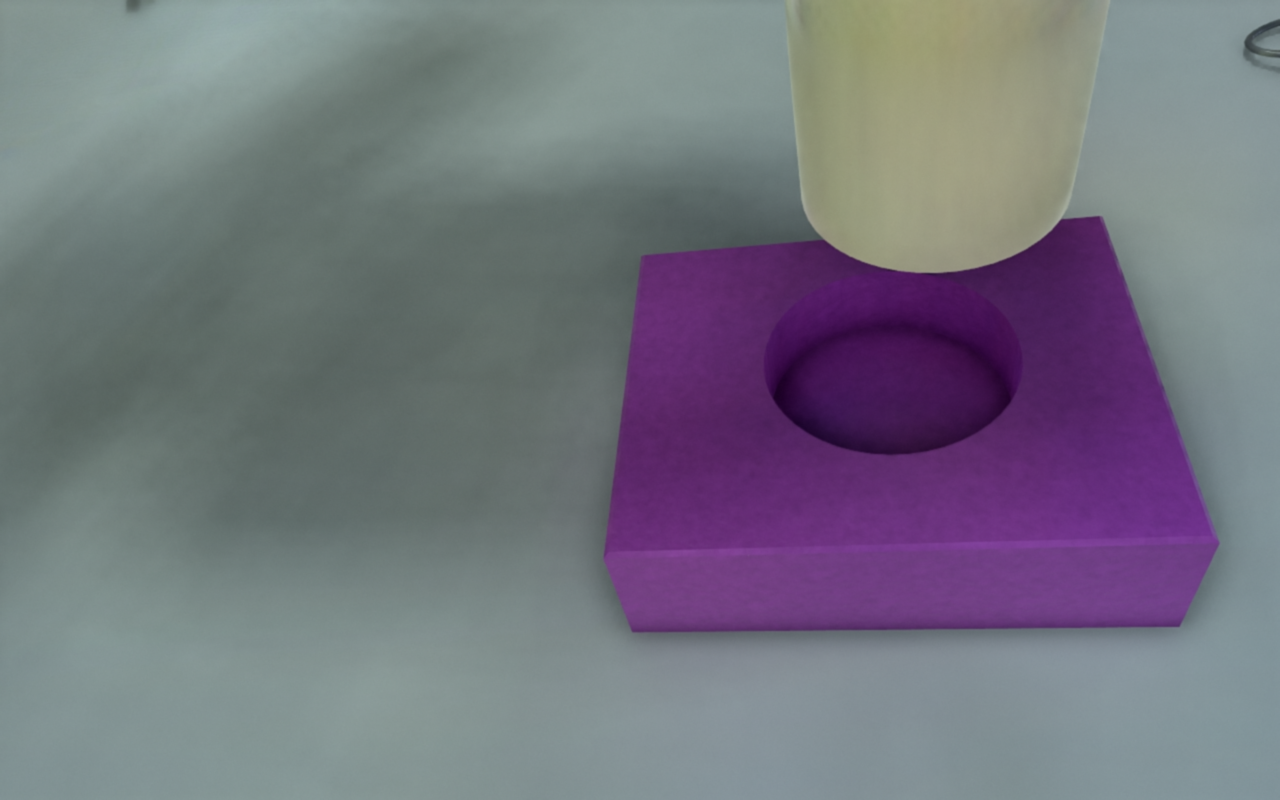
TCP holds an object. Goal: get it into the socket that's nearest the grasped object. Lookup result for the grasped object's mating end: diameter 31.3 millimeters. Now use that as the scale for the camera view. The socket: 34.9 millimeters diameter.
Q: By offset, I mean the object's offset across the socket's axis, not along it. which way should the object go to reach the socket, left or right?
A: left

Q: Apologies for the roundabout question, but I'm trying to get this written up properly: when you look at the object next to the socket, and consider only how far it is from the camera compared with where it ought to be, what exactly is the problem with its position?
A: It's too far from the camera

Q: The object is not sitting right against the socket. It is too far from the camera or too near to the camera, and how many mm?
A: Too far from the camera, by 3 mm.
